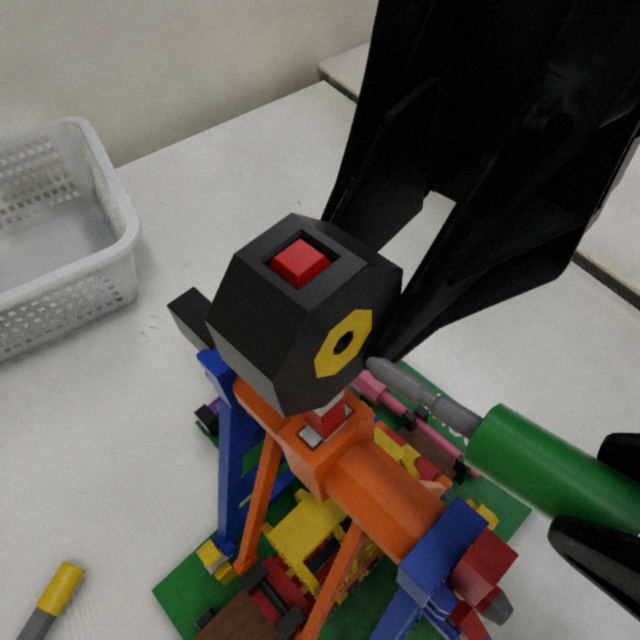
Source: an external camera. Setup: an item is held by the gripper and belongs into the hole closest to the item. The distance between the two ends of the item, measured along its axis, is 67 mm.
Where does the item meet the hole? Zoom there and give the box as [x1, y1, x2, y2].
[300, 310, 470, 480]
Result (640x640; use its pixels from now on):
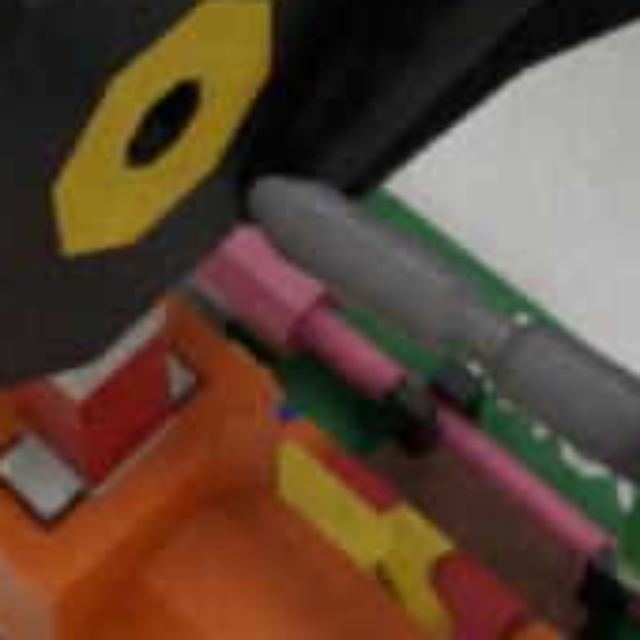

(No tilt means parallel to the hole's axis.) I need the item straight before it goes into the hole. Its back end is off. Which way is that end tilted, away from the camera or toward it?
Toward the camera.

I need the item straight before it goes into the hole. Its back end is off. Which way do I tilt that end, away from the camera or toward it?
Away from the camera.

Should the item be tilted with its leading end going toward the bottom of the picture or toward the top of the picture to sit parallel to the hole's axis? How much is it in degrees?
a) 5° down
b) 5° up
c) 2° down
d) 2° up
b

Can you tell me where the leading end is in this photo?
(256, 192)

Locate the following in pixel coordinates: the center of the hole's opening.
(166, 126)

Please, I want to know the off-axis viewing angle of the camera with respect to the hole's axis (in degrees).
66°

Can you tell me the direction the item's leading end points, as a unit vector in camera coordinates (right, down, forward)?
[-0.73, -0.45, 0.51]

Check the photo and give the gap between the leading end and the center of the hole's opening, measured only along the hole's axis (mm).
8.7 mm

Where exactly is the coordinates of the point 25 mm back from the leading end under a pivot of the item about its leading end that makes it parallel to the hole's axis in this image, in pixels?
(548, 419)

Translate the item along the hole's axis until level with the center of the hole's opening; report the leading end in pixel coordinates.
(165, 122)

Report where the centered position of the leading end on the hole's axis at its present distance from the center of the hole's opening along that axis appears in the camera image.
(256, 196)
